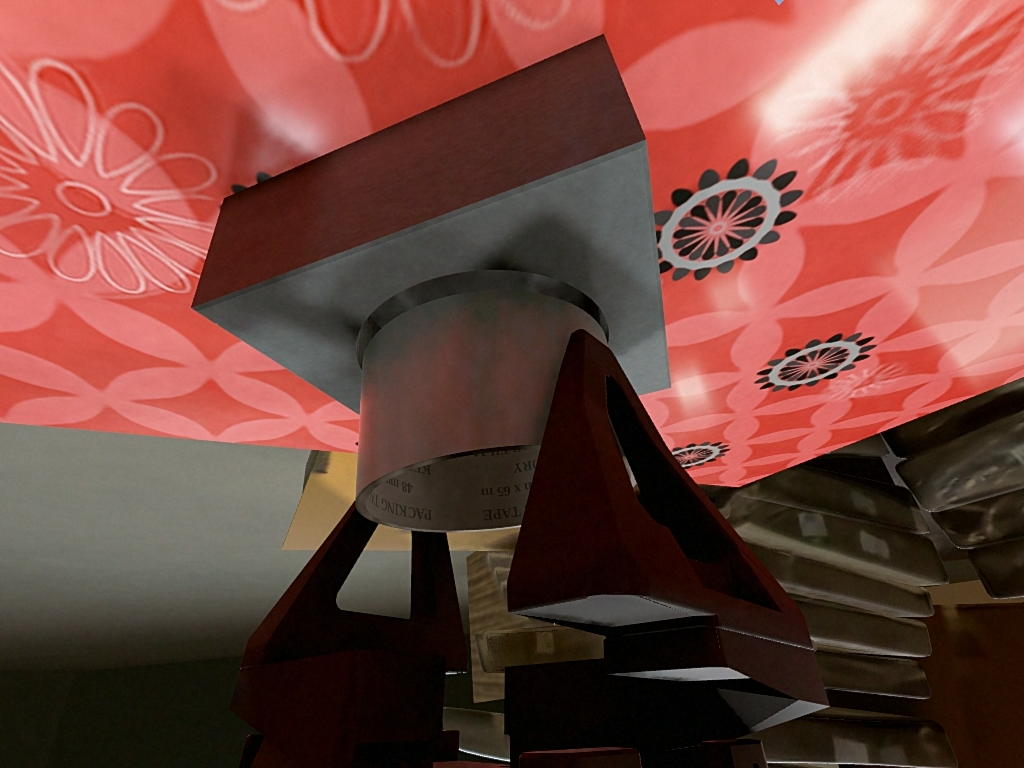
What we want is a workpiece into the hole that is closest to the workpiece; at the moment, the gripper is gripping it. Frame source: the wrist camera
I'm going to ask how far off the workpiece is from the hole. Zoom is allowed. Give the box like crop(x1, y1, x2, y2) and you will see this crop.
crop(210, 120, 710, 620)
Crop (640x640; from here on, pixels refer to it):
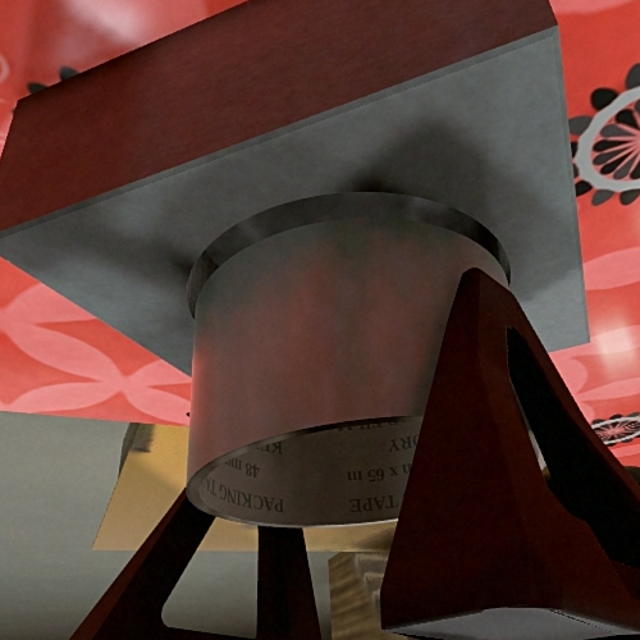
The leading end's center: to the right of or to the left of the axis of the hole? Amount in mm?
0 mm
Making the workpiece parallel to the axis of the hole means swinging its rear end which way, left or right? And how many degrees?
left, 1 degree
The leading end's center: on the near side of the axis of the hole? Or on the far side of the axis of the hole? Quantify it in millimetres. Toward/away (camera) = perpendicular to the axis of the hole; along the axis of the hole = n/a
far side, 4 mm
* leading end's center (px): (355, 320)
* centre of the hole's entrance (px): (352, 304)
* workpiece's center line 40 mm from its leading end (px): (370, 464)
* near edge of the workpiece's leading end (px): (346, 218)
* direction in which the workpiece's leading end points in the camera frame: [-0.11, -0.87, 0.49]
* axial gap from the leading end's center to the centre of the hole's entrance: 3 mm
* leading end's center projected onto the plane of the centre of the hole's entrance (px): (354, 311)
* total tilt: 1 degree
